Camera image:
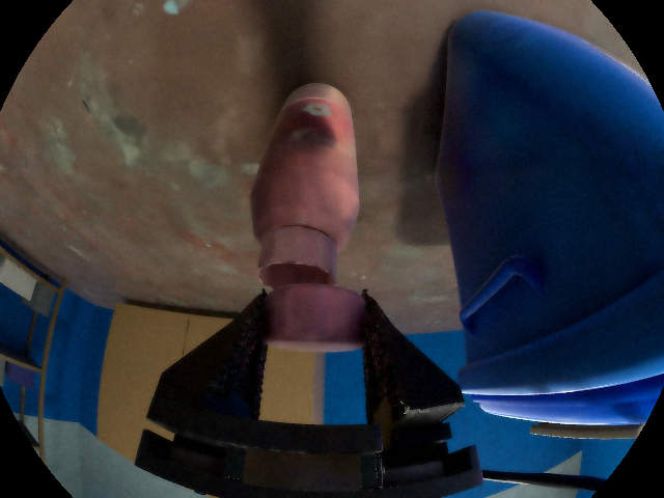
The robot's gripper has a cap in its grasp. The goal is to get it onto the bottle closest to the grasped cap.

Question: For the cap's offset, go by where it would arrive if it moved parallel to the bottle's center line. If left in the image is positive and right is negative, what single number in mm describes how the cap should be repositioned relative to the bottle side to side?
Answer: +12.0 mm

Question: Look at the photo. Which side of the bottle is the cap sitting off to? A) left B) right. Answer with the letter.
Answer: B

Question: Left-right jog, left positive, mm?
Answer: 12.0 mm

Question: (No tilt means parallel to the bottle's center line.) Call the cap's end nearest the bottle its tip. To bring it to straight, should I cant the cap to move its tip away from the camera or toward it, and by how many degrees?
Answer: Tip away from the camera, 2°

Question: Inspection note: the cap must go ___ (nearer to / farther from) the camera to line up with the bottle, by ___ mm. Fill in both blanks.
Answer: Farther from, 8.2 mm
